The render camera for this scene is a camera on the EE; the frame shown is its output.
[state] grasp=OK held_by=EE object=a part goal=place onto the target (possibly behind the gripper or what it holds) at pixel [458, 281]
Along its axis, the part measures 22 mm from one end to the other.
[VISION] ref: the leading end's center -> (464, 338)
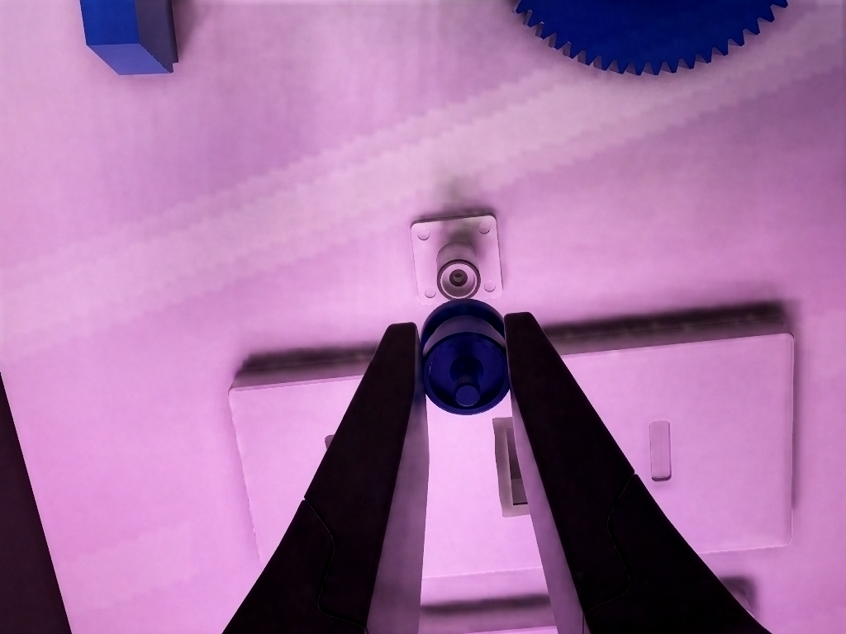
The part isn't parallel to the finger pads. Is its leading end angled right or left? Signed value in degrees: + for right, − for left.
-0.9
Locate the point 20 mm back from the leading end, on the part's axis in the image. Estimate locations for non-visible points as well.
(467, 389)
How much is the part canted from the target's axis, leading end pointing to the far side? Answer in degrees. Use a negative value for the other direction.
-1.3
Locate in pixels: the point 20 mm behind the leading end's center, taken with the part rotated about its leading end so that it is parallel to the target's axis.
(469, 386)
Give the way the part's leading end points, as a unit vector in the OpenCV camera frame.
[0.02, -0.34, 0.94]
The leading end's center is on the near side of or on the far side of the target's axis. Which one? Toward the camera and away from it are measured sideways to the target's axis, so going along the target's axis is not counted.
Far side
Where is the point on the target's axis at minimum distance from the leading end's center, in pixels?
(462, 326)
